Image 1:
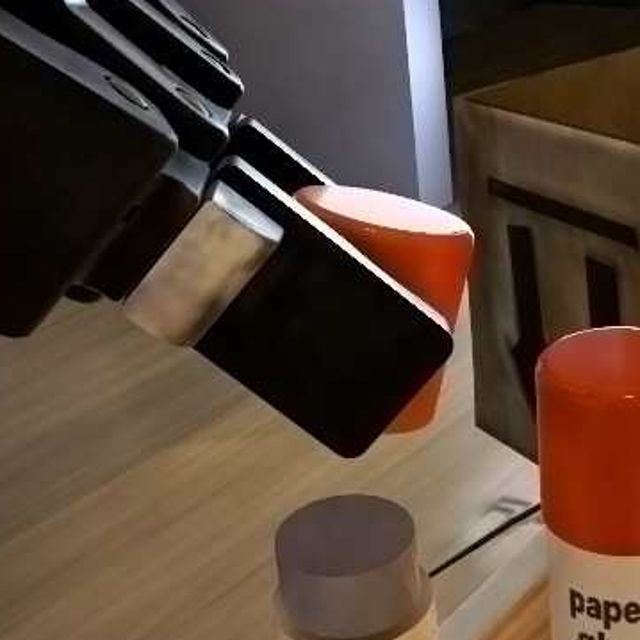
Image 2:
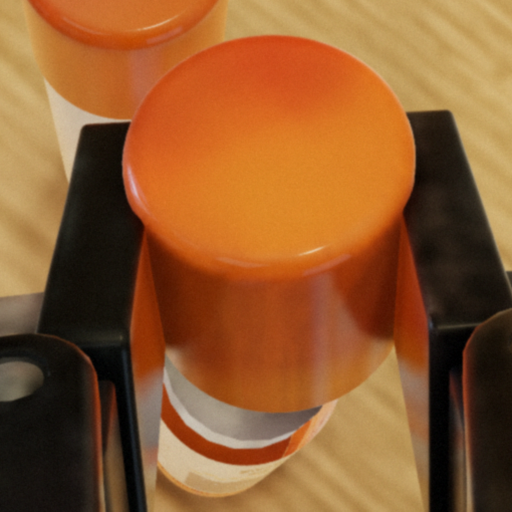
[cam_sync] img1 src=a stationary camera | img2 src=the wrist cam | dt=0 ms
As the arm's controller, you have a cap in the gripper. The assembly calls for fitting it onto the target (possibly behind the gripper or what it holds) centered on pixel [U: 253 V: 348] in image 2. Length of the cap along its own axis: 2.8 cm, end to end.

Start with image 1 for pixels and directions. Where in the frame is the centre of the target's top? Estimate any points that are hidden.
(344, 532)
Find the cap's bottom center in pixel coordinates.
(342, 396)
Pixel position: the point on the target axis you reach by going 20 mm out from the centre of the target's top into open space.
(330, 415)
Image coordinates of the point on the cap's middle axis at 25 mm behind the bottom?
(380, 229)
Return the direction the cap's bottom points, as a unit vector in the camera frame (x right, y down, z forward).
[-0.21, 0.94, 0.26]
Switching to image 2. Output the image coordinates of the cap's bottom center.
(278, 293)
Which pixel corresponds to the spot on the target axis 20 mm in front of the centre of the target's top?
(266, 319)
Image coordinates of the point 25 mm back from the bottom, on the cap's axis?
(271, 159)
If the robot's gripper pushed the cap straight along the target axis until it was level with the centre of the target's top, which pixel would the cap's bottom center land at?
(261, 330)
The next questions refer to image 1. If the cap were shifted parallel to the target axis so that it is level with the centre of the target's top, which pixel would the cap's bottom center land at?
(358, 535)
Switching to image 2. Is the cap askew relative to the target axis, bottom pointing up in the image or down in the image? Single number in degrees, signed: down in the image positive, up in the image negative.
18
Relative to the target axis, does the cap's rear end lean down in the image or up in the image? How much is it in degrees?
up, 18°
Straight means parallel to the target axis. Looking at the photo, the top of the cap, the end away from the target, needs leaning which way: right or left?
right
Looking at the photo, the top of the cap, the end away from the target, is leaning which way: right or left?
left
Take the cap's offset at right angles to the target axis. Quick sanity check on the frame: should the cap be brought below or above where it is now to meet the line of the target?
Below
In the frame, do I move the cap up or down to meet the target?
down
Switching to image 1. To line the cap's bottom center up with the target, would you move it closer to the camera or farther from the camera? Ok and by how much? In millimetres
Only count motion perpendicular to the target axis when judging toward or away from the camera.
farther, 1.1 mm
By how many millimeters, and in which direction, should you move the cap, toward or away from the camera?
1.1 mm away from the camera
